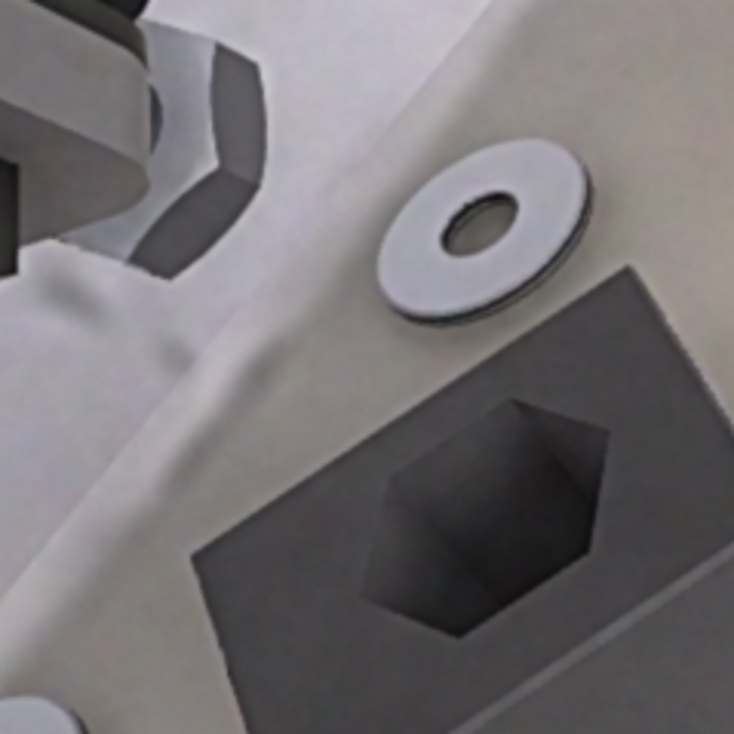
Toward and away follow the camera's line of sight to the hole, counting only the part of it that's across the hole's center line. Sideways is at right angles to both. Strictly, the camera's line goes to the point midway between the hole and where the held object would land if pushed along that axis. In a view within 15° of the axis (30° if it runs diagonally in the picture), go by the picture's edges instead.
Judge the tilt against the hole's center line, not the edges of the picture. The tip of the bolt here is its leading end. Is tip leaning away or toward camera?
away
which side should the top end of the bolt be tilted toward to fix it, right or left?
right
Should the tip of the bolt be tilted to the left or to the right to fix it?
The tip should be tilted to the left.
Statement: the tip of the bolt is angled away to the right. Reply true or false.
true
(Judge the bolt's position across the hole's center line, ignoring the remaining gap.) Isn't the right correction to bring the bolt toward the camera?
Yes
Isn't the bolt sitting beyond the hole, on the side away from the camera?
Yes
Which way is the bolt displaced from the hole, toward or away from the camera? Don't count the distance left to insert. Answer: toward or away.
away
